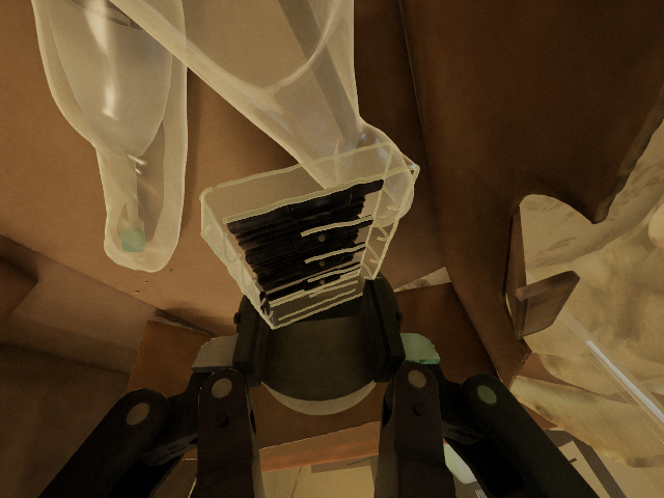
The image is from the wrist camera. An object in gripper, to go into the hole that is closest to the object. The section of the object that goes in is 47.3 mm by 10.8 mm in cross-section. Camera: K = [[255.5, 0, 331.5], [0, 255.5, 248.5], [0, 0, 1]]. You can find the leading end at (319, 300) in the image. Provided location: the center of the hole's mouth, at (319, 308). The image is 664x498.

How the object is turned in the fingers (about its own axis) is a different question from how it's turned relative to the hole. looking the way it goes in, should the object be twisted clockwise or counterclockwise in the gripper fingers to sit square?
clockwise
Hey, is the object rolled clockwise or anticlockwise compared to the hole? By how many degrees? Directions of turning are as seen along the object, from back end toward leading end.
anticlockwise, 16 degrees
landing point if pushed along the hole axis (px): (319, 308)
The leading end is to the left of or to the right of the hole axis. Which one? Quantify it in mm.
right, 0.2 mm
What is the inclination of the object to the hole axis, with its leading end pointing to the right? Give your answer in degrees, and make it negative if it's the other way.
0
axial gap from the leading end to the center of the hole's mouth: 7.4 mm
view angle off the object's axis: 19 degrees
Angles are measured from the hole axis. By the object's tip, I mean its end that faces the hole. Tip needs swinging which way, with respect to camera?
Toward the camera.
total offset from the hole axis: 0.3 mm
